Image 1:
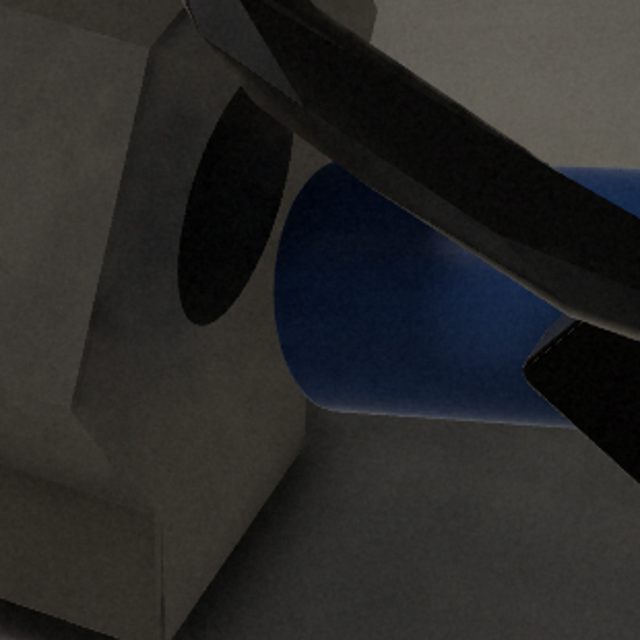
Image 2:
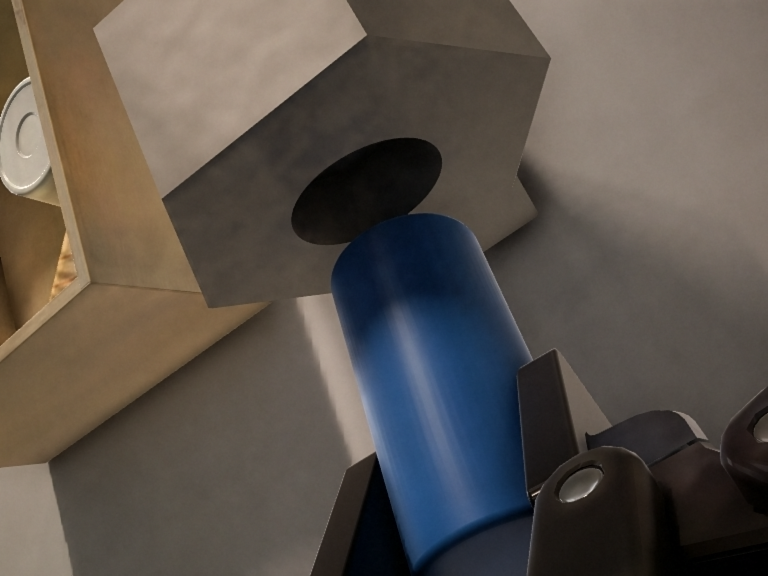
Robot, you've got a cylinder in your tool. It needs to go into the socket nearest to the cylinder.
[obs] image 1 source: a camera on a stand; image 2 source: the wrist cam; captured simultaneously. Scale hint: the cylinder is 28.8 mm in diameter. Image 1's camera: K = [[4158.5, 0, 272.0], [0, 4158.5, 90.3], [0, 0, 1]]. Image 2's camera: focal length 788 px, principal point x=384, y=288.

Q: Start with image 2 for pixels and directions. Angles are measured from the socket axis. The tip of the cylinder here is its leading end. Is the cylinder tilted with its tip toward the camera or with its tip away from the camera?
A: It's tilted 17° with its tip away from the camera.
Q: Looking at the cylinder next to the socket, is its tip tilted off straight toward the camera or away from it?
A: Its tip is tilted off away from the camera.
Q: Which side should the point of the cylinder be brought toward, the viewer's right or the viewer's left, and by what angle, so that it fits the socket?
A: The viewer's left, 6°
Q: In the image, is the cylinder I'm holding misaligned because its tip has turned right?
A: Yes
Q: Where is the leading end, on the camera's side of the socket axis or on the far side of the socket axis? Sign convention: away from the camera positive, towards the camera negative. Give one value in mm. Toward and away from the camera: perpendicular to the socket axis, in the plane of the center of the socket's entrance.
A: 7
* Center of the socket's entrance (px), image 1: x=237, y=196
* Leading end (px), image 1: x=335, y=284
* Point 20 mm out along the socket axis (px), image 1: x=397, y=245
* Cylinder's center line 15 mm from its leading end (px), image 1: x=450, y=290
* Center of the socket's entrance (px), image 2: x=368, y=195
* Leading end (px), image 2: x=404, y=267
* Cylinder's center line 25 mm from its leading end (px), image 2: x=443, y=373
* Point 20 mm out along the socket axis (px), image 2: x=415, y=282
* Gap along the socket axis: 13 mm
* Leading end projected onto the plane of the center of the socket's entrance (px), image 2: x=374, y=211
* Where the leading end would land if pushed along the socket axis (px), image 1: x=228, y=251
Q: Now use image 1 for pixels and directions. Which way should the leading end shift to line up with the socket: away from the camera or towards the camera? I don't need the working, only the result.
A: Towards
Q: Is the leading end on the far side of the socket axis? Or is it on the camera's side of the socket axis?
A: Far side
